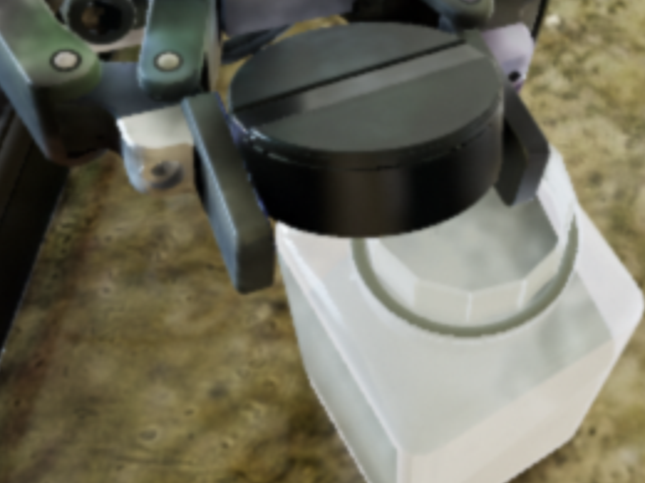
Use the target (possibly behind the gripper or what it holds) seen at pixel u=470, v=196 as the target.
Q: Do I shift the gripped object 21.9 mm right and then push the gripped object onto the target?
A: Not yet. Swing the gripped object's rear end 3.9° right and 27.1° to the near side, pivoting on its lower end. Then make that move, and push it straight on.
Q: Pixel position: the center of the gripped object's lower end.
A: (371, 159)
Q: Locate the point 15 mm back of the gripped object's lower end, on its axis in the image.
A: (367, 98)
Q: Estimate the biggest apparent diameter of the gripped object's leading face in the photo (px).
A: 263 px
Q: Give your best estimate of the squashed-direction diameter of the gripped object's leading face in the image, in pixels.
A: 143 px
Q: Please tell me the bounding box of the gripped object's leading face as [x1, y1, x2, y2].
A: [238, 95, 500, 239]
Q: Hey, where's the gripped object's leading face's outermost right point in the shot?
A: (501, 158)
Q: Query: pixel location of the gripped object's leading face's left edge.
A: (239, 161)
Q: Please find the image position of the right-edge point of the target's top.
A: (576, 201)
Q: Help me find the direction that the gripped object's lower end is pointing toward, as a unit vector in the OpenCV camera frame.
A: [-0.03, 0.85, 0.53]
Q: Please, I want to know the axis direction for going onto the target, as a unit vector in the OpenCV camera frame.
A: [-0.12, 0.51, 0.85]
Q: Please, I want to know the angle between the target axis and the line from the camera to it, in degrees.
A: 27.5°
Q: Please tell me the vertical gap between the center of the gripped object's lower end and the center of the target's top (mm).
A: 15.9 mm
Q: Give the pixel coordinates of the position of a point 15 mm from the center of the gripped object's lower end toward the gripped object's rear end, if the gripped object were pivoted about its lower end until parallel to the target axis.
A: (370, 123)
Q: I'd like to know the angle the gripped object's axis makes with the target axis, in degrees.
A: 27.4°
